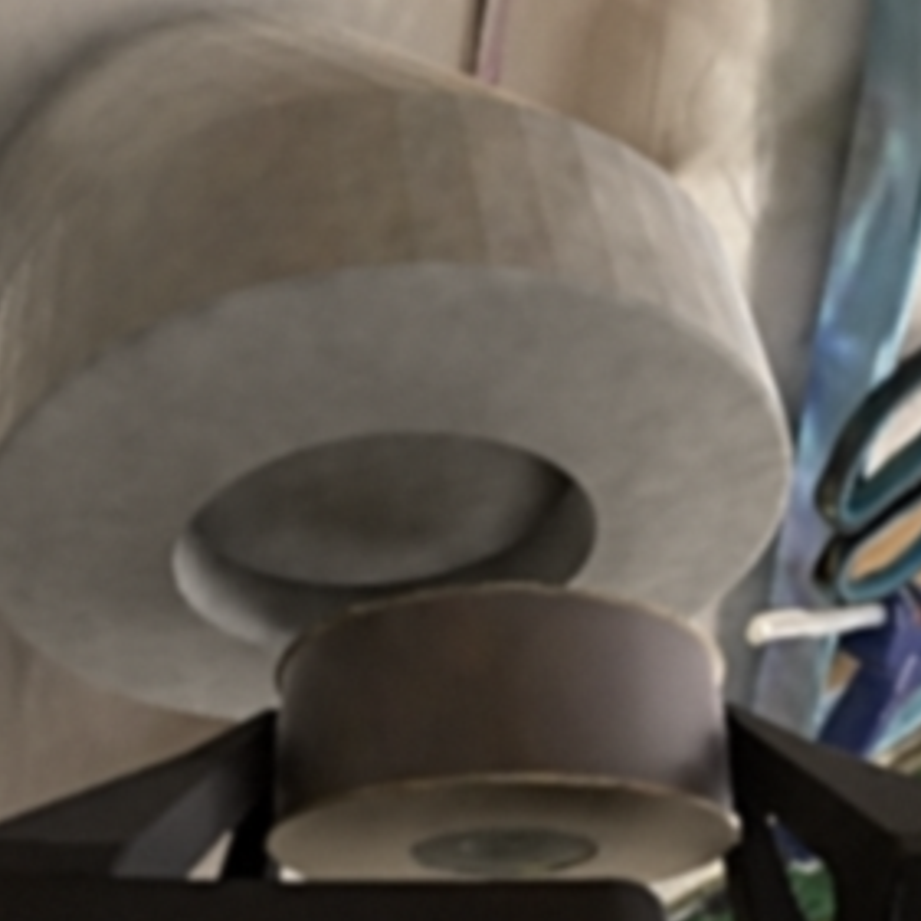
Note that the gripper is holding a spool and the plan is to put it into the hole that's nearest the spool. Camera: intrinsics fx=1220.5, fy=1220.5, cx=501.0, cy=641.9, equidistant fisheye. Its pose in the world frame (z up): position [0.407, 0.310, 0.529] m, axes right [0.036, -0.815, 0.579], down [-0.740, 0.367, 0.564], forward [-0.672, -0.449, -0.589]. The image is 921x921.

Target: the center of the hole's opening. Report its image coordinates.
[388, 559]
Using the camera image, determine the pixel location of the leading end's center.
[499, 686]
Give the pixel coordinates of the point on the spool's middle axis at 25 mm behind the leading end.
[503, 843]
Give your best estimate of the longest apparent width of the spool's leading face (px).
447 px
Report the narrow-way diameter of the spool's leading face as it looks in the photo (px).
173 px
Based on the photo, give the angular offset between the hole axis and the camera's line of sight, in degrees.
59.3°
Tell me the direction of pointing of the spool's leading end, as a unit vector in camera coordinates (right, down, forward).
[-0.02, -0.91, 0.41]
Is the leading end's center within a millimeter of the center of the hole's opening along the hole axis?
no
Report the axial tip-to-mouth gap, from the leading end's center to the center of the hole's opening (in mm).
26.8 mm
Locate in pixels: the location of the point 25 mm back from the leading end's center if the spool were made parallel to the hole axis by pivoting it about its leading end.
[523, 840]
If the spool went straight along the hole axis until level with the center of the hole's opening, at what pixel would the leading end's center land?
[476, 538]
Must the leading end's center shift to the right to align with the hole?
no
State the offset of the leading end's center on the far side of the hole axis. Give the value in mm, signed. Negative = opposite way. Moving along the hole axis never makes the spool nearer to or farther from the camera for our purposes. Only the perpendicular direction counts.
-3.1
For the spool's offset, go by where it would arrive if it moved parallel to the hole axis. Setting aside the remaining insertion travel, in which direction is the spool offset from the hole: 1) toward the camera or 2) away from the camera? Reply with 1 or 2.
1
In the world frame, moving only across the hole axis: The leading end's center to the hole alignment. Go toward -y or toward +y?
+y
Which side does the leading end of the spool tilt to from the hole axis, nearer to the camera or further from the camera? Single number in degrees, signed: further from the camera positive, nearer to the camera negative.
-2.1
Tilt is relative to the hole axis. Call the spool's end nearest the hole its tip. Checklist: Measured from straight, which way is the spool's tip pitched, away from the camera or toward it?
The tip is pitched 2.1° toward the camera.
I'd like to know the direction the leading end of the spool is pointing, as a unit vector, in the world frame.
[0.40, -0.50, -0.77]
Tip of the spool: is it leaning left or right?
Right.
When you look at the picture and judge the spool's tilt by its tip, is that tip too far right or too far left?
The tip is too far right.
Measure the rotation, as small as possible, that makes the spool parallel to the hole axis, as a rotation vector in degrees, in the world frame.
[6, 4, 1]
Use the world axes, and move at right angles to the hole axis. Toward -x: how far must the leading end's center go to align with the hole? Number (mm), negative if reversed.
4.4
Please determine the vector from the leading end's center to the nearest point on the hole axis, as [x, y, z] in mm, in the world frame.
[-4.4, 12.3, -7.8]
